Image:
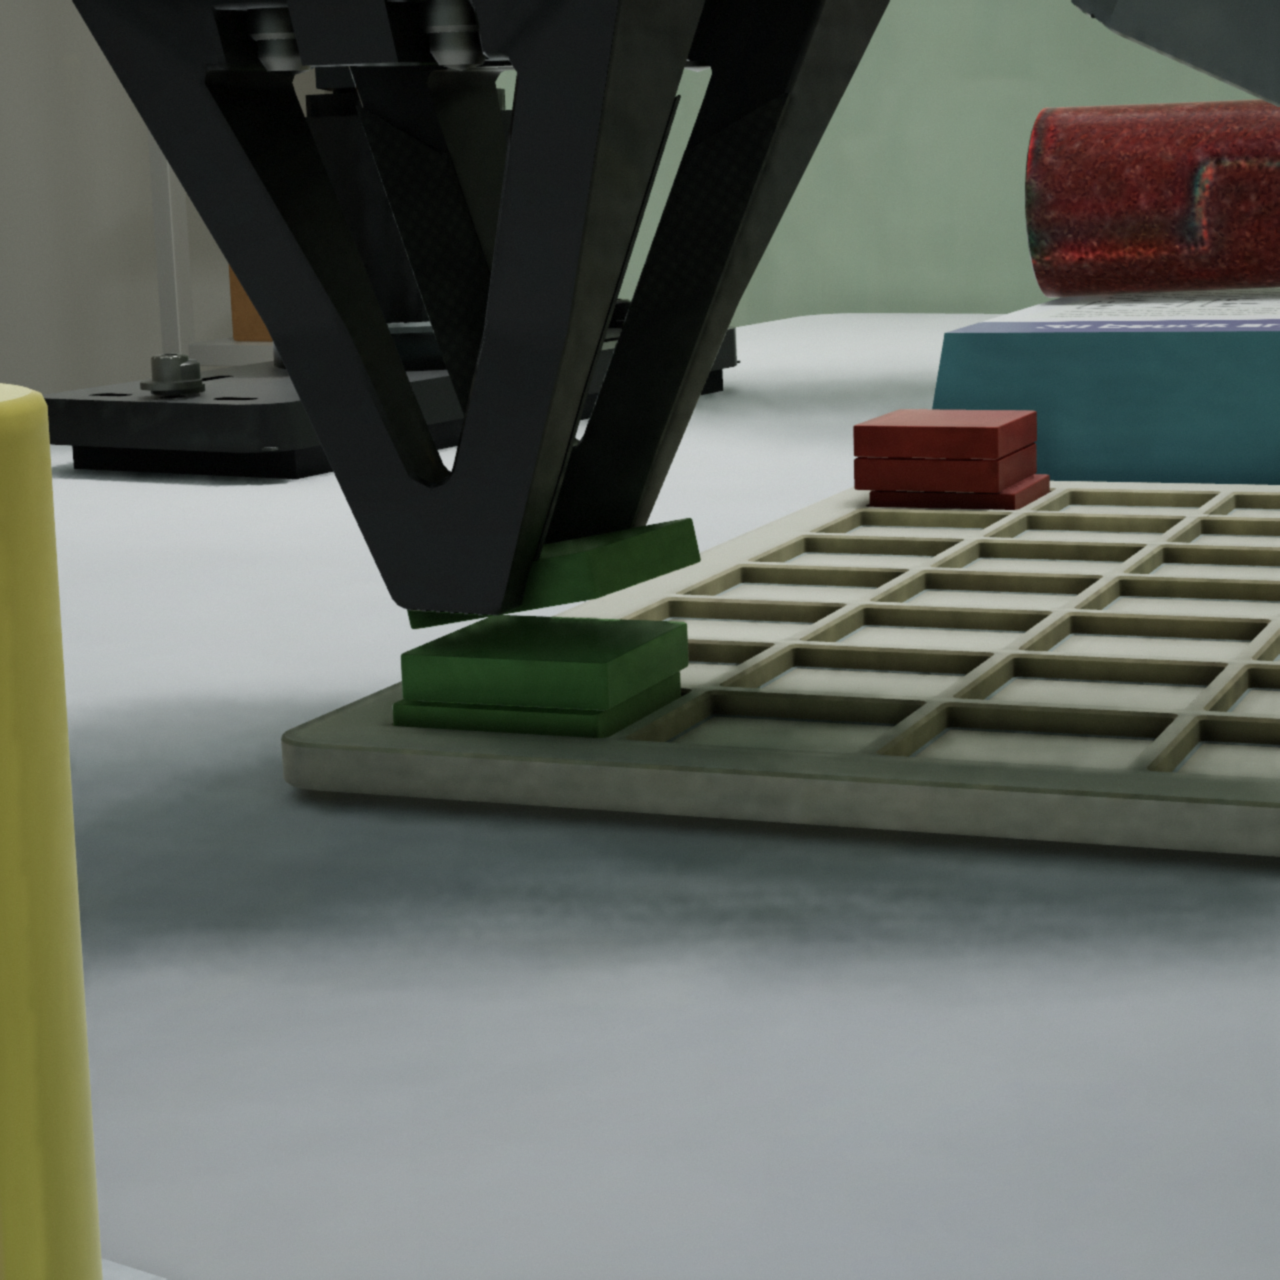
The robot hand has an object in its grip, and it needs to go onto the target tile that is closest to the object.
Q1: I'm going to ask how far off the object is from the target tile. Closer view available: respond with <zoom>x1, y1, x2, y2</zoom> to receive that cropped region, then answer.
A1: <zoom>270, 320, 750, 800</zoom>
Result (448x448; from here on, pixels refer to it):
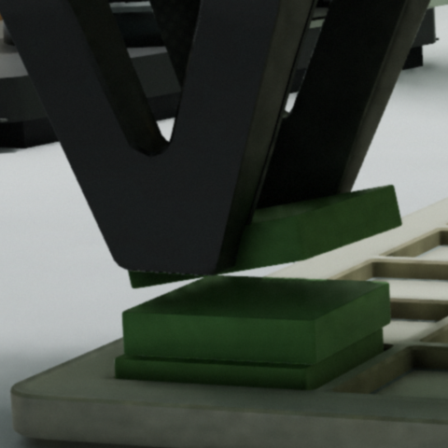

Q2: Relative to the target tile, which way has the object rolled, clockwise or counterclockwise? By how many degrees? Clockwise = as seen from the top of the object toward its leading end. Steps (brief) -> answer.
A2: Across its leading end, its midline runs from (185, 271) to (356, 242)
Matched to the target tile, that would run from (179, 273) to (361, 240)
So it's rolled about 7° clockwise
Final answer: clockwise, 7°

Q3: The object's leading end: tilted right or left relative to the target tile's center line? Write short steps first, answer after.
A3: Leading end at (269, 257)
10 mm back along its center line: (251, 177)
If it were straight, that would be at (265, 176)
The difference has a component of 14.0 px left
At about 8.19 px/mm, that's 14.0 / 8.19 = 1.7 mm
Its top leans asin(1.7 / 10) = 10° that way, so its leading end points right
Final answer: right

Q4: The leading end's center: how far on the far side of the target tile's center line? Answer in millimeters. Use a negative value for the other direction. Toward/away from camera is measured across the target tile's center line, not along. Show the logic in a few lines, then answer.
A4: Leading end at (269, 257), target tile at (258, 295)
Gap along the axis ≈ 4.3 mm
Pushed straight on, it lands at (270, 291)
Its miss has a component of 3.7 px to the far side
Scale that way ≈ 1.5 px/mm
Offset = 3.7 / 1.5 = 2.5 mm
Final answer: 2.5

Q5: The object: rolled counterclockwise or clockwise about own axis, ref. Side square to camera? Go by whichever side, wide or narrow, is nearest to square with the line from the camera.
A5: clockwise

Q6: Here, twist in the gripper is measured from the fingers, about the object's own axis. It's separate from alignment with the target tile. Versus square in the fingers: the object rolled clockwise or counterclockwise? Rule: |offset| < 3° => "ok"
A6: ok

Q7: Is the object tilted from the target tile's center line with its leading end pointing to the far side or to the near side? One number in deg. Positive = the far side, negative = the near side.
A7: -6

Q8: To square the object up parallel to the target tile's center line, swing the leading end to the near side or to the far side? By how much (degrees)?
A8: far side, 6°

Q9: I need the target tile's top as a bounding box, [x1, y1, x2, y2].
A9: [118, 274, 392, 320]

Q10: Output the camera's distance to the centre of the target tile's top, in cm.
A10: 31.8 cm

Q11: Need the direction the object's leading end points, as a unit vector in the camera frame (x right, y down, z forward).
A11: [0.21, 0.97, 0.09]

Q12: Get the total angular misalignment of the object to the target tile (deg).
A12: 11°
